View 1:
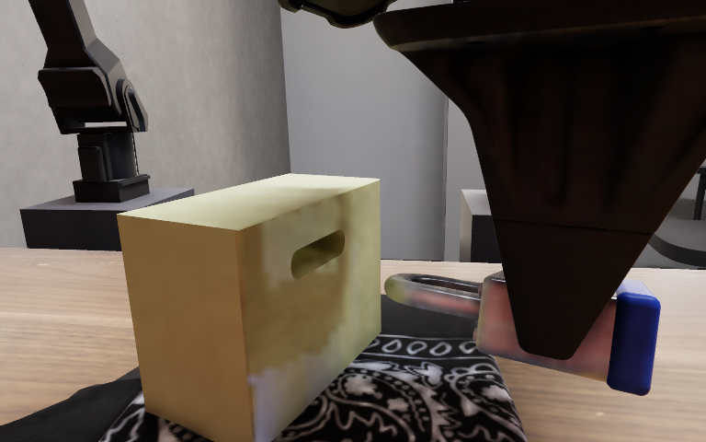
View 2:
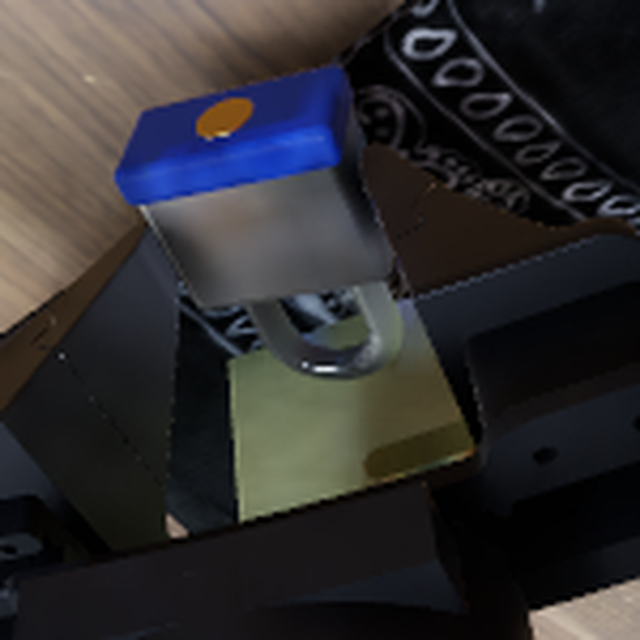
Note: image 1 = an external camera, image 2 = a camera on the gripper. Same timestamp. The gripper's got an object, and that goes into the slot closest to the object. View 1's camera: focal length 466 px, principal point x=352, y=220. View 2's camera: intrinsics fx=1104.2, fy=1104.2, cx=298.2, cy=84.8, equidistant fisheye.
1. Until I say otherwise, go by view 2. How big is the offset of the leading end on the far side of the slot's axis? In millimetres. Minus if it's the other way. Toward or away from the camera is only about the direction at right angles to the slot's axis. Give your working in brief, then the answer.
View 2: leading end at x=354, y=374, slot at x=432, y=445
View 1: leading end at x=387, y=283, slot at x=320, y=252
Let g be the gap along the axis, d the offset away from view 2's camera, and s the offset to the right in view 2
s ≈ -7.7 mm
In view 2 it looks 21.3 mm out along the axis: 0.64 g + 0.77 d + 0.02 s = 21.3
In view 1 it looks 6.5 mm across the axis (down is positive): 0.85 d + 0.53 s = 6.5
Solving: g = 18.5 mm, d = 12.4 mm
Answer: +12.4
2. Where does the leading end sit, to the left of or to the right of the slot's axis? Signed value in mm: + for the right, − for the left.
-7.7
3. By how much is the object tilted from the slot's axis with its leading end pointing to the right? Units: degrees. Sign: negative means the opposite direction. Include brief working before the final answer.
Leading end at x=354, y=374
50 mm back along its center line: x=267, y=203
If it were straight, that would be at x=264, y=206
The difference has a component of 4.2 px to the right
At about 5.35 px/mm, that's 4.2 / 5.35 = 0.8 mm
Its tail end leans asin(0.8 / 50) = 1° that way, so its leading end points to the left
Answer: -1
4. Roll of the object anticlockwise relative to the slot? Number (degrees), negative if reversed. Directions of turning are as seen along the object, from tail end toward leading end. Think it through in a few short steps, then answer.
Across its leading end, its midline runs from x=326, y=378 to x=382, y=370
Matched to the slot, that would run from x=326, y=383 to x=382, y=364
So it's rolled about 14° clockwise
Answer: -14
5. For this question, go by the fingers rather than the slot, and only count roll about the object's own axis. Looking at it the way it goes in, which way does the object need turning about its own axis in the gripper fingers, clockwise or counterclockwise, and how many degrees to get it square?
12° counterclockwise
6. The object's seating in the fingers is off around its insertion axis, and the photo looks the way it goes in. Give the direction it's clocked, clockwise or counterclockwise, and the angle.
clockwise, 12°
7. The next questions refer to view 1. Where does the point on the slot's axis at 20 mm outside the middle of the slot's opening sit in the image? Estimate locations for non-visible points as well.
x=378, y=261
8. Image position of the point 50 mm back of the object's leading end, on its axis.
x=558, y=314
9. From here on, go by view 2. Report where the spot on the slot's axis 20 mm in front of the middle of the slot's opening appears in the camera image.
x=404, y=390
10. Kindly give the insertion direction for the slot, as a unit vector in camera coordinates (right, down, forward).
[0.37, 0.78, 0.50]
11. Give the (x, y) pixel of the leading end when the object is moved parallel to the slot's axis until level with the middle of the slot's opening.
x=381, y=424
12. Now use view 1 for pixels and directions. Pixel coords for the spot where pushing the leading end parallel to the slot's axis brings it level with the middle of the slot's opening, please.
x=337, y=274
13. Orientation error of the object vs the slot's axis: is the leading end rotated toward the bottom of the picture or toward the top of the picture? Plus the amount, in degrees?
up, 1°
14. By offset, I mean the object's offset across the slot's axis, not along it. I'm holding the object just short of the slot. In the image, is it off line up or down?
down
